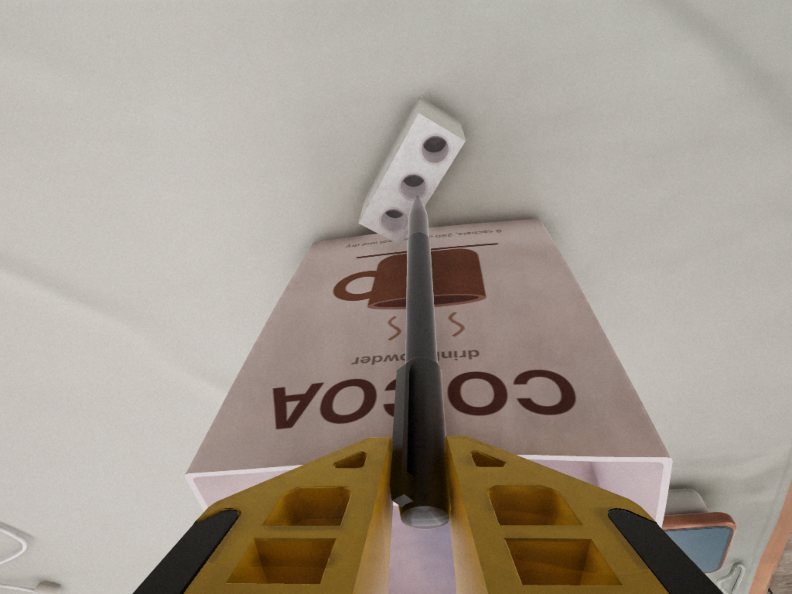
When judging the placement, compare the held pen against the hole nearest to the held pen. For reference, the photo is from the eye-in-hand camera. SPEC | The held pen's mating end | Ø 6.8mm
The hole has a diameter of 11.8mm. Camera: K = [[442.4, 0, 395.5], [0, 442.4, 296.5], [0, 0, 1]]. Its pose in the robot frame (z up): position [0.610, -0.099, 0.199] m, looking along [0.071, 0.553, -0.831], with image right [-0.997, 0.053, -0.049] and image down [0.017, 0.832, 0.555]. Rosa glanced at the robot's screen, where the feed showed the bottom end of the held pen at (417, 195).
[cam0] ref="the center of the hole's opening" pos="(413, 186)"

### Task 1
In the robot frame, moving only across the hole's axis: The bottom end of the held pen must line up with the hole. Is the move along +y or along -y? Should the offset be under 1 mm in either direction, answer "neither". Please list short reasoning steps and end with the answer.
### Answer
Move right ≈ -2.2 mm, along [-1.00, 0.06, 0.00]
Move to the far side ≈ -2.4 mm, along [0.06, 1.00, 0.00]
y: -2.2 × 0.06 + -2.4 × 1.0 = -2.5 mm
Answer: -y

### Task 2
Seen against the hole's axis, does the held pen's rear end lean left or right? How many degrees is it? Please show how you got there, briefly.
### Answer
Leading end at (417, 195)
50 mm back along its center line: (418, 253)
If it were straight, that would be at (416, 245)
The difference has a component of 2.4 px right
At about 2.72 px/mm, that's 2.4 / 2.72 = 0.9 mm
Its rear end leans asin(0.9 / 50) = 1° that way, so its leading end points left
Answer: 1° right

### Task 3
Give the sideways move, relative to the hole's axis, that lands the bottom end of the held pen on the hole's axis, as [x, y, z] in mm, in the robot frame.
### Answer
[2.0, -2.5, 0.0]

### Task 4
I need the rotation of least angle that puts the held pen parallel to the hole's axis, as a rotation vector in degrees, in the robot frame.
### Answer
[4, 1, 0]

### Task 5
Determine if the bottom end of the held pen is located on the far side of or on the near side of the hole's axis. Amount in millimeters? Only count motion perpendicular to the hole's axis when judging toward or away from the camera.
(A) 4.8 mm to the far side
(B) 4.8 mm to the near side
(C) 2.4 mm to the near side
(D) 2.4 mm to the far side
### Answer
D

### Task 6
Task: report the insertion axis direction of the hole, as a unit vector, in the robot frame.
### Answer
[0.00, 0.00, -1.00]

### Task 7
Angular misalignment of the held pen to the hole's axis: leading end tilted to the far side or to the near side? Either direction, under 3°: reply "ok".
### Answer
Near side
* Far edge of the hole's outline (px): (412, 199)
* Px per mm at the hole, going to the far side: 2.1
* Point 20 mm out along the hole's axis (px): (412, 203)
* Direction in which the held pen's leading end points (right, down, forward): [0.03, -0.61, 0.79]
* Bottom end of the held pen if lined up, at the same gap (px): (412, 190)
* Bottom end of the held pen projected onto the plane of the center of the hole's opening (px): (417, 191)
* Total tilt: 4°
